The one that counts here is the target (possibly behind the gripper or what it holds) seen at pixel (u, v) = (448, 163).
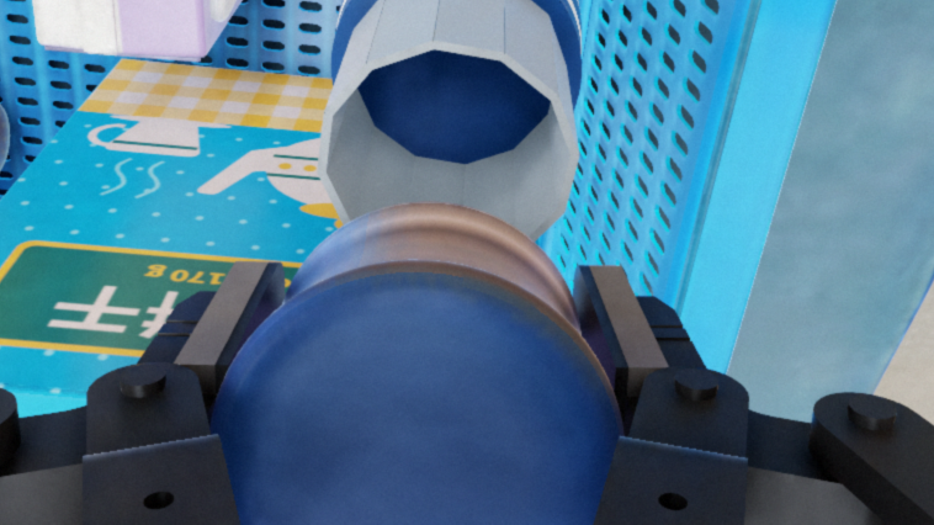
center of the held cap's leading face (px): [429, 349]
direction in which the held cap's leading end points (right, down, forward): [-0.01, -0.21, 0.98]
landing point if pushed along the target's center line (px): [434, 292]
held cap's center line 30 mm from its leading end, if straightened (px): [414, 500]
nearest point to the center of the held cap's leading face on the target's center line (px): [443, 212]
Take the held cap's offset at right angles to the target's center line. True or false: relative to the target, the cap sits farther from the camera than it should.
True
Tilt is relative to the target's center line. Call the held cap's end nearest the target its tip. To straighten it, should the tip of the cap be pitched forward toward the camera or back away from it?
The tip should be pitched forward toward the camera.
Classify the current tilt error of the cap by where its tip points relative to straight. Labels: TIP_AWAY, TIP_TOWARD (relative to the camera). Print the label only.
TIP_AWAY
